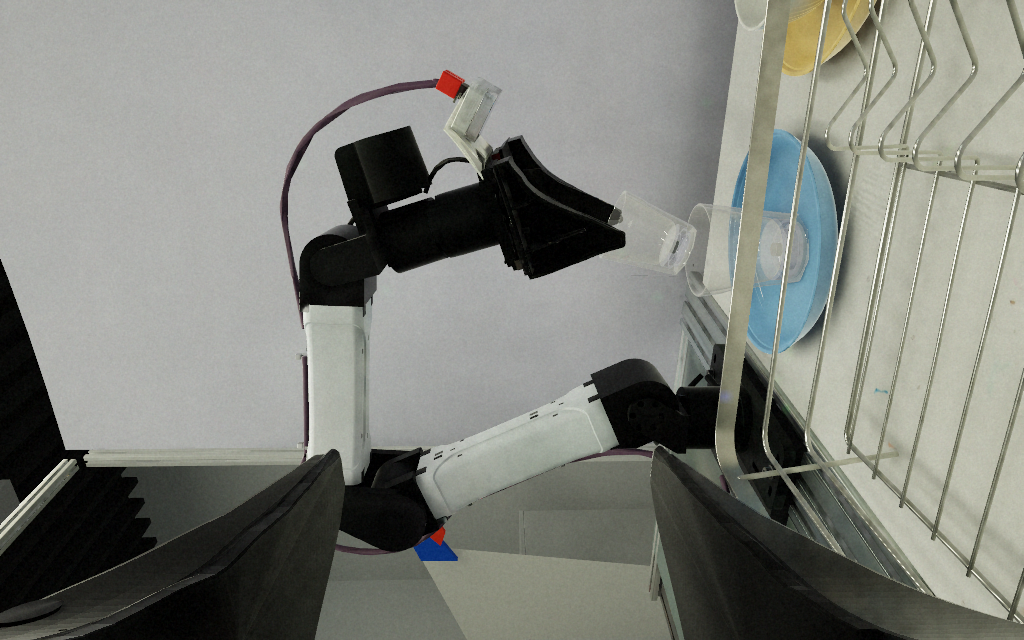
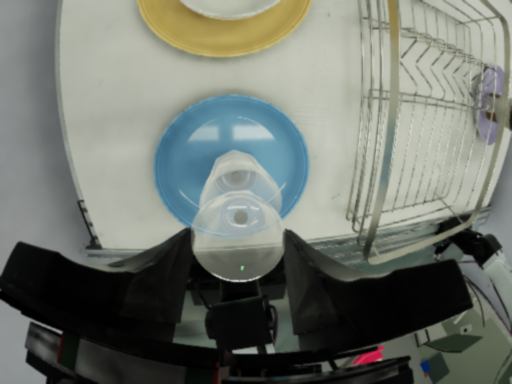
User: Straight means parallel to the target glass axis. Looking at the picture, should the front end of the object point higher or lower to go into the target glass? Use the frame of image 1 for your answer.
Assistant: higher

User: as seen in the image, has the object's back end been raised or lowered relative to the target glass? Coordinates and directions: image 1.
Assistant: it's been raised.

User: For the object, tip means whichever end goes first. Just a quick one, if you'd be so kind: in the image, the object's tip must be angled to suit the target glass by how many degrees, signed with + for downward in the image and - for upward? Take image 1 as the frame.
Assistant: -20°
